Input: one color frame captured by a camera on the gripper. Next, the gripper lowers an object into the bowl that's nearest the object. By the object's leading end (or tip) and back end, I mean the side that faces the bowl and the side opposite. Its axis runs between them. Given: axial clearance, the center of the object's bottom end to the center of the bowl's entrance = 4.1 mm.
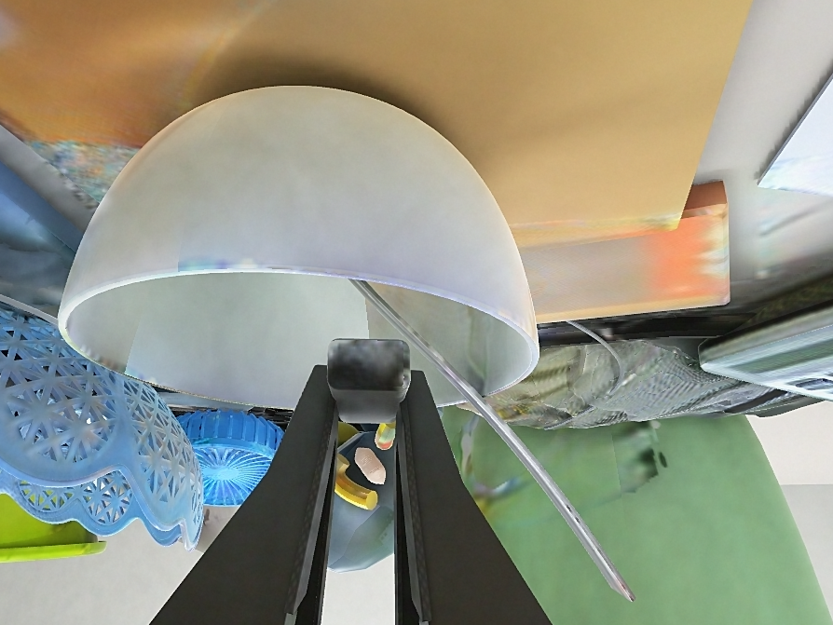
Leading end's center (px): (368, 366)
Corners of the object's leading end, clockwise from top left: (327, 335), (410, 337), (396, 388), (339, 387)
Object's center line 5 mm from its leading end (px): (367, 390)
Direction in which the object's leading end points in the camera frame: [0.02, -0.96, 0.27]
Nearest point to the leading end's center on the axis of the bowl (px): (306, 381)
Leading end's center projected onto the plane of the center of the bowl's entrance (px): (368, 348)
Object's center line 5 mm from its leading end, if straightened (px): (367, 390)
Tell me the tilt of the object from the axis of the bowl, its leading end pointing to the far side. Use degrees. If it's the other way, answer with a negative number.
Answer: -4
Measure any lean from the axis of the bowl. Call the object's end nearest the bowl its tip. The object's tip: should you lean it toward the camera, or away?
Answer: away
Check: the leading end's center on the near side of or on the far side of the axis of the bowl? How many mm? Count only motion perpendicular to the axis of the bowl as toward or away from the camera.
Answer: Near side, 15.0 mm
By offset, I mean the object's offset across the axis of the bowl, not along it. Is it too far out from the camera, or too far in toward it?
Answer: Too far in toward the camera, 15.0 mm.
